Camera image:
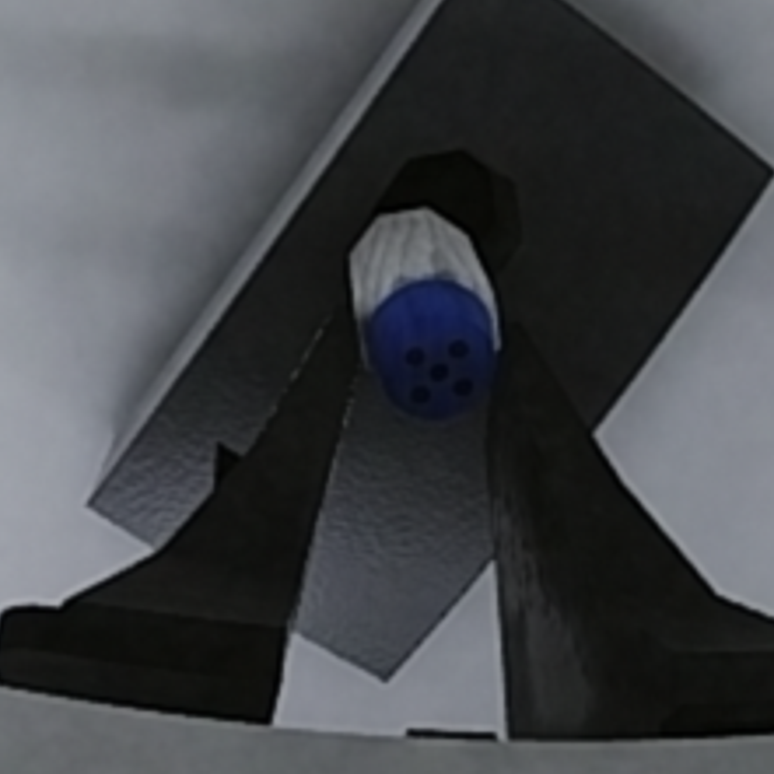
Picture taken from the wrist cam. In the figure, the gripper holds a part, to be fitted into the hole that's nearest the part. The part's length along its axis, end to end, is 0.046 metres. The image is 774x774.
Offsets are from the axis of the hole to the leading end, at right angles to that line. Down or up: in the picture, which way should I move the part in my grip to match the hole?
up

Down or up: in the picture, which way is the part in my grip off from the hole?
down

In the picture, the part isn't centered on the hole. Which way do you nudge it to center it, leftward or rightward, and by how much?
Rightward, 7.3 mm

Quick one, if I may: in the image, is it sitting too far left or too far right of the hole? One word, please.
left

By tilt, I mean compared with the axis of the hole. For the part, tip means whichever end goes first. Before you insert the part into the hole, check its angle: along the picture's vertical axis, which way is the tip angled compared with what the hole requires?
Up

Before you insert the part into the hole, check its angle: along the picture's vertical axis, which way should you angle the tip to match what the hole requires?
Down

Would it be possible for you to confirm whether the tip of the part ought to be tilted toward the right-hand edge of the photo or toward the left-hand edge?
It ought to be tilted toward the left-hand edge.

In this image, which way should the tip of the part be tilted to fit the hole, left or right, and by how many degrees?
Left, 2 degrees

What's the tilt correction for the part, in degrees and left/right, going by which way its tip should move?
2° left
